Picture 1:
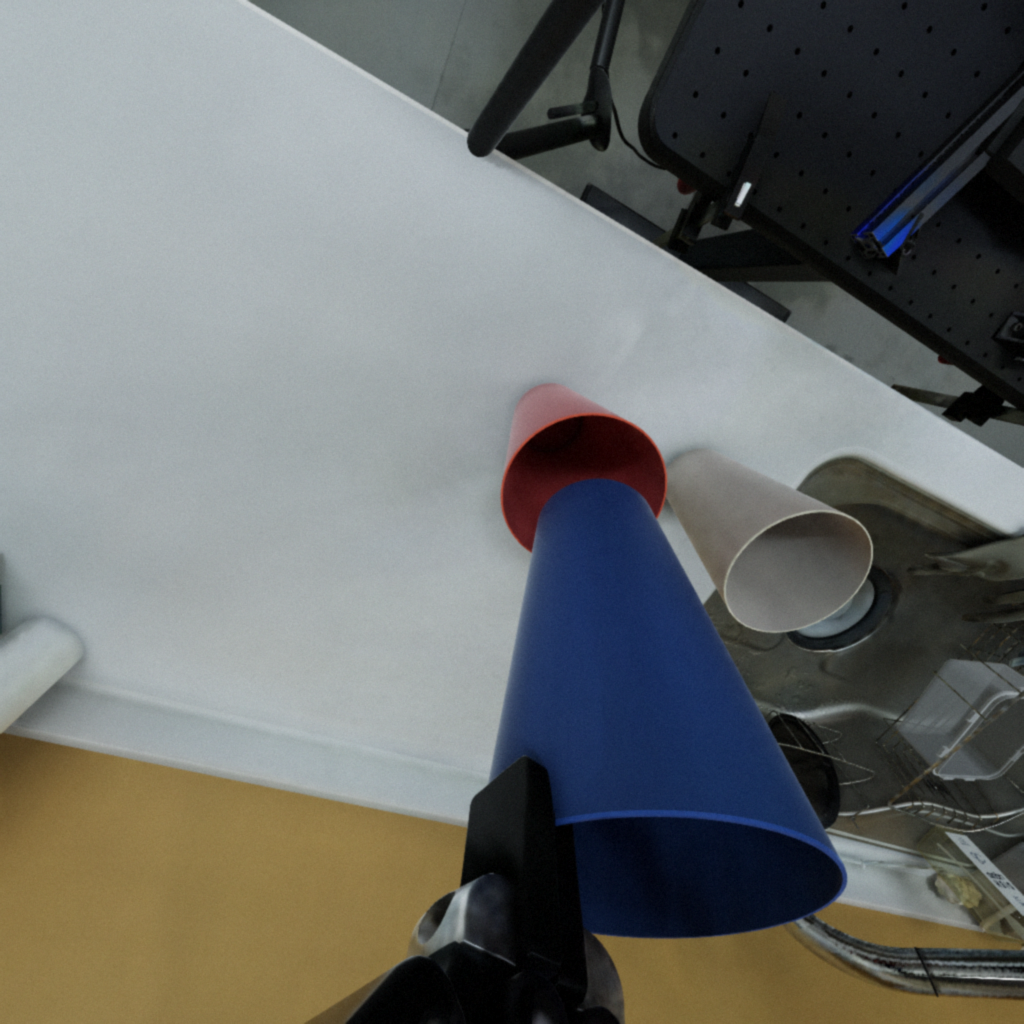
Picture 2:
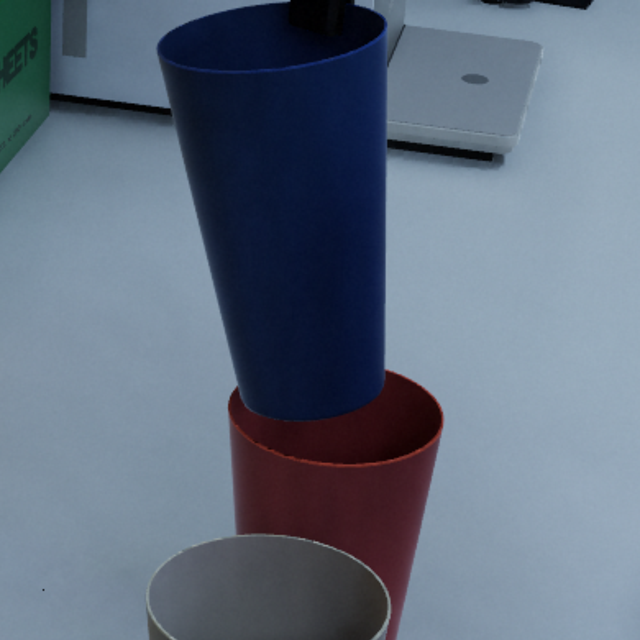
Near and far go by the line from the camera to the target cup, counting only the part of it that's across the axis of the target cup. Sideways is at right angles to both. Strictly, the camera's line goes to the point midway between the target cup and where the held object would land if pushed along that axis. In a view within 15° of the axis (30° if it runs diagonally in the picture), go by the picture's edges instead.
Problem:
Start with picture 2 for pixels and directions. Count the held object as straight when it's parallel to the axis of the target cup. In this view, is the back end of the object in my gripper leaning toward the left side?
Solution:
Yes
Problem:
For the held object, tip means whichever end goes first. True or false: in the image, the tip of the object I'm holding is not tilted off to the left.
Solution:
True
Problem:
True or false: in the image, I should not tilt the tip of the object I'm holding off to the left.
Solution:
False
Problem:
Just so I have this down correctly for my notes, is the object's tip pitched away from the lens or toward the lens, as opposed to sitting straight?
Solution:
Toward
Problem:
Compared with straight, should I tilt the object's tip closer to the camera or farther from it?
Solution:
Farther from the camera.
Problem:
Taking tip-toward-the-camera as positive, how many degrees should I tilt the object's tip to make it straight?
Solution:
-4 degrees
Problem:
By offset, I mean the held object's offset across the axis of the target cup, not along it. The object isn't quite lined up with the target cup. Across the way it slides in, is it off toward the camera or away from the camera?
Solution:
toward
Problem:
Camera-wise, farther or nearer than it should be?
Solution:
Nearer
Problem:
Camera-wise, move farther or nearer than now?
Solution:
Farther
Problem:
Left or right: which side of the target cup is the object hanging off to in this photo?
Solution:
left
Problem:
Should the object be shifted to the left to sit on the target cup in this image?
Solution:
No
